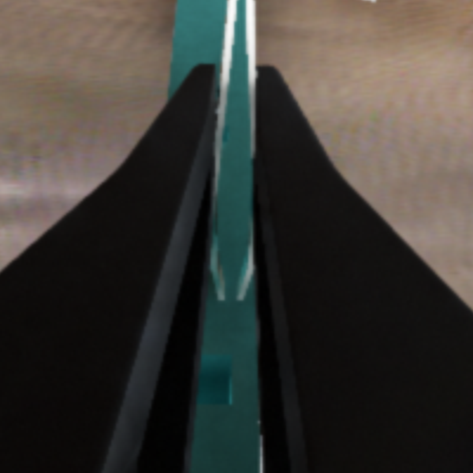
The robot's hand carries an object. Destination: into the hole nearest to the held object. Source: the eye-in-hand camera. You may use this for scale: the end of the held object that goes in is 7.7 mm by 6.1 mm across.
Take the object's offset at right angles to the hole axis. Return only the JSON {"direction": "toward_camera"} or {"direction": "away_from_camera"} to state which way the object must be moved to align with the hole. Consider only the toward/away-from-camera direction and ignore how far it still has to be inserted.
{"direction": "toward_camera"}
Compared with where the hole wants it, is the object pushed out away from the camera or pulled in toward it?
Pushed out
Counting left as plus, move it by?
4.1 mm
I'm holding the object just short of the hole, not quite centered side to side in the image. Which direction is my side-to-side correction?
Leftward.
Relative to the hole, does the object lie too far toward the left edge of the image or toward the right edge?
It lies too far toward the right edge.
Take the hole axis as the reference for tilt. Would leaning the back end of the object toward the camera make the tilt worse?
No
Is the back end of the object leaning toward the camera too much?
No
